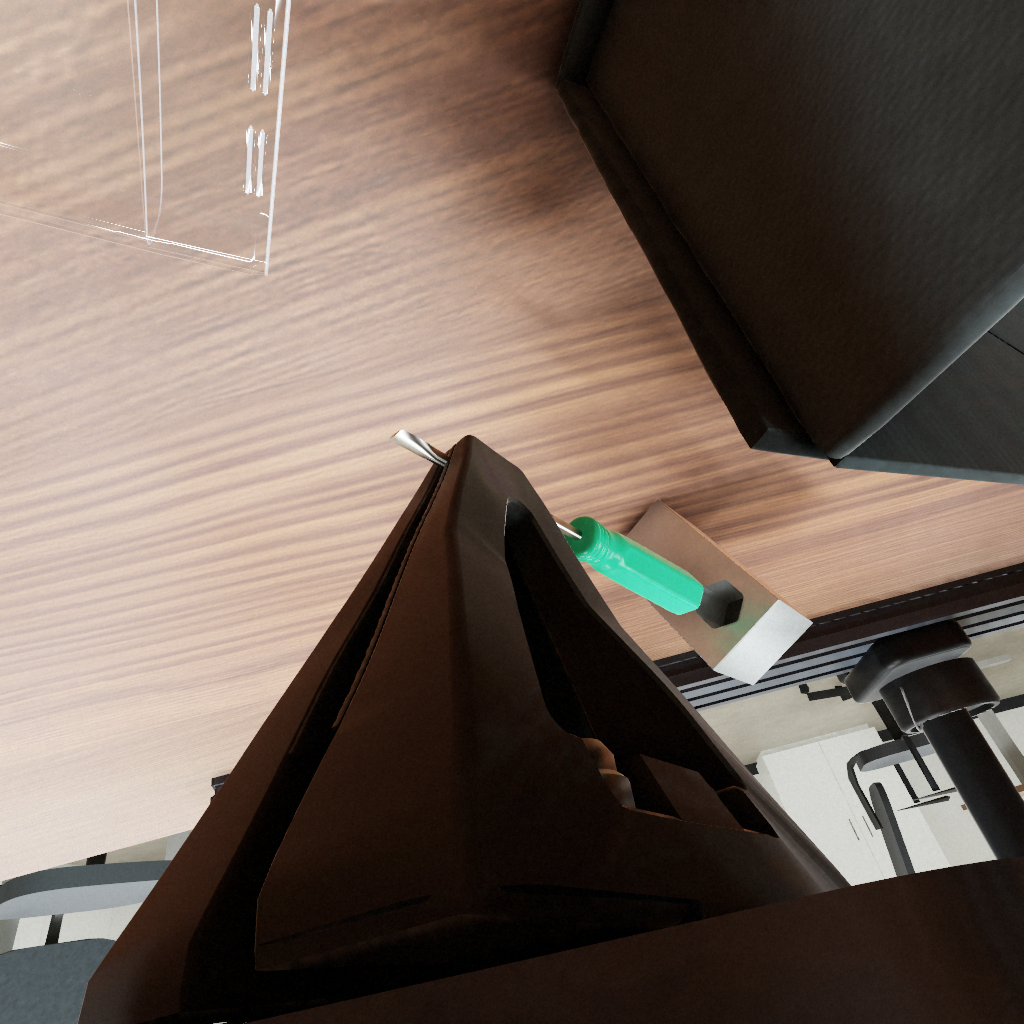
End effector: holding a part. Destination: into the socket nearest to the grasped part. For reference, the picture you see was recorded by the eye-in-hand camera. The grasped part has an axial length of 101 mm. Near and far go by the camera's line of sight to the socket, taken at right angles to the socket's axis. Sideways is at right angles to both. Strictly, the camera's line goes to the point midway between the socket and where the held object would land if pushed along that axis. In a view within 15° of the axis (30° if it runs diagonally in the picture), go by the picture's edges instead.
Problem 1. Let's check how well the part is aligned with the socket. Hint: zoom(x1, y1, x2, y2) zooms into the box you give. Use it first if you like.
zoom(600, 510, 810, 720)
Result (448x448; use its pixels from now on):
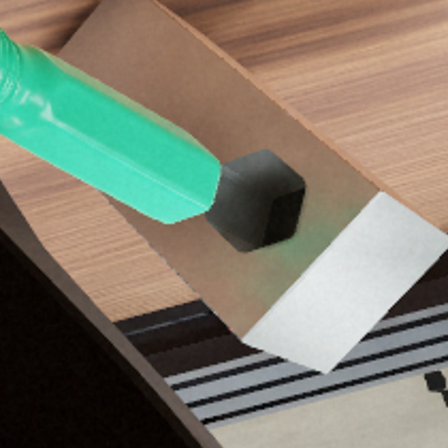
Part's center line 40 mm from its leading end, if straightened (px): [15, 92]
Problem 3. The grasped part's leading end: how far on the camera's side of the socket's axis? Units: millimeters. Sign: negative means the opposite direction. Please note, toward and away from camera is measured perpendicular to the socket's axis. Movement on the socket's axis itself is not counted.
-2
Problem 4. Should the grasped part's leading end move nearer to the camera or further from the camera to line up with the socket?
Nearer
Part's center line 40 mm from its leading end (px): [16, 89]
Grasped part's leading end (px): [186, 184]
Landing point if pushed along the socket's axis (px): [235, 209]
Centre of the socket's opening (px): [254, 200]
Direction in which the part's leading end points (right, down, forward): [0.65, 0.35, 0.68]
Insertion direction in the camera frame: [0.65, 0.34, 0.68]
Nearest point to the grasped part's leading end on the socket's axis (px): [207, 173]
